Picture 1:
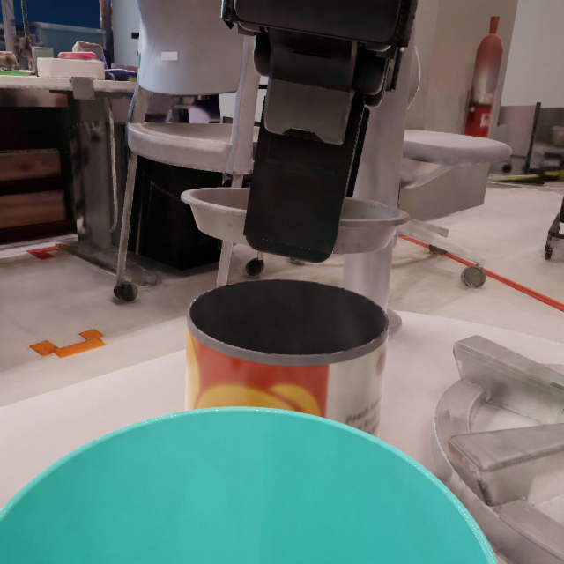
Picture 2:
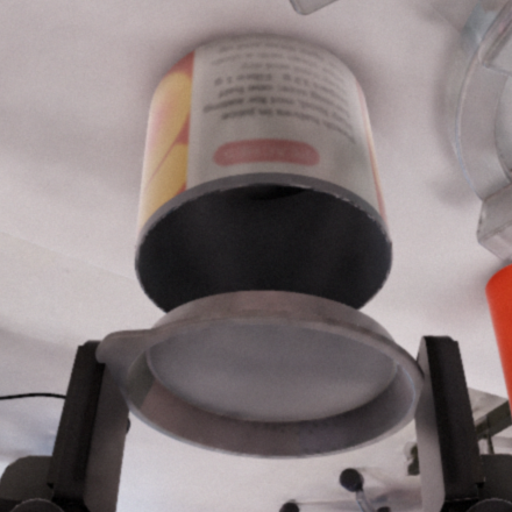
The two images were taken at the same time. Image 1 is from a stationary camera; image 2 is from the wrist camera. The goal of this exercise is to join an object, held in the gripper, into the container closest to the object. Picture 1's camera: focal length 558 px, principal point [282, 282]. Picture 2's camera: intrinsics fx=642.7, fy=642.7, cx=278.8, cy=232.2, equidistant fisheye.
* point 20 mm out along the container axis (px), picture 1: [291, 249]
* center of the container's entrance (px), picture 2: [264, 273]

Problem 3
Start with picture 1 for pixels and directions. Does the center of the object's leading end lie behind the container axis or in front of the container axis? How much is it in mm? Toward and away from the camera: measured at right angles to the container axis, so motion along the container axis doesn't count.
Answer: 0.6 mm in front
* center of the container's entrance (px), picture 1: [288, 311]

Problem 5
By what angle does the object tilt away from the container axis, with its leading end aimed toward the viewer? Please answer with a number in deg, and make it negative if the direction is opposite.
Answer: 4
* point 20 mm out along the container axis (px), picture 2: [267, 345]
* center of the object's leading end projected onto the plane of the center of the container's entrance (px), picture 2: [266, 272]
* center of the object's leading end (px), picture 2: [271, 365]
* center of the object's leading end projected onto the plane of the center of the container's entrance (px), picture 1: [288, 311]
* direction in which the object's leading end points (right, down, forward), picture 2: [0.04, -0.75, 0.66]
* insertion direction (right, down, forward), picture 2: [-0.05, -0.77, 0.64]
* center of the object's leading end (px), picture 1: [292, 233]
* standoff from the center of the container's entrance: 25.2 mm

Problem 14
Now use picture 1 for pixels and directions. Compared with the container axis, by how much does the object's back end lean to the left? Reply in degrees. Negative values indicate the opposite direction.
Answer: -3

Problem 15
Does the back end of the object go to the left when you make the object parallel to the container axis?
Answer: yes
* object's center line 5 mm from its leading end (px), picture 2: [270, 385]
